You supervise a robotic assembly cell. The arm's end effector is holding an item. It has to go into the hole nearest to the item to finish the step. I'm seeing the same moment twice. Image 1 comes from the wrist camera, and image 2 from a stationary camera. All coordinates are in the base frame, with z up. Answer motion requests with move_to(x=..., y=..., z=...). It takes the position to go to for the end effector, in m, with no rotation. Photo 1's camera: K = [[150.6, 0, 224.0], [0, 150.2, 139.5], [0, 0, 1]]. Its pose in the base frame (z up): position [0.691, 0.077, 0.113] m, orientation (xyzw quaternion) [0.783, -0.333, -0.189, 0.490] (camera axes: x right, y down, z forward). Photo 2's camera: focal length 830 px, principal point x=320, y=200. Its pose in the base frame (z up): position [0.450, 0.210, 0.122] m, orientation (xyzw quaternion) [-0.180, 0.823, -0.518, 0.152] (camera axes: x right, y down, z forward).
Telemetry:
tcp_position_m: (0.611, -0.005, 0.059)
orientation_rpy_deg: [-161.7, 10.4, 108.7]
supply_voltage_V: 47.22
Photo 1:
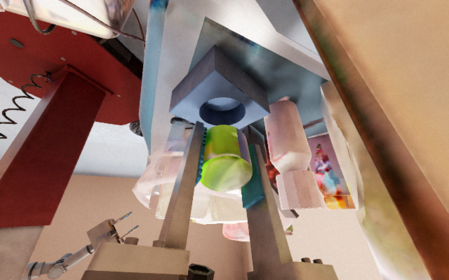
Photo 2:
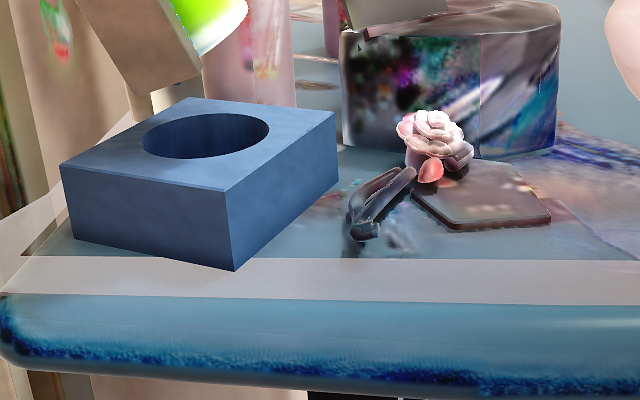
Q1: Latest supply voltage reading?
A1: 47.22 V

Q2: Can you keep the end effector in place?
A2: move_to(x=0.611, y=-0.005, z=0.059)
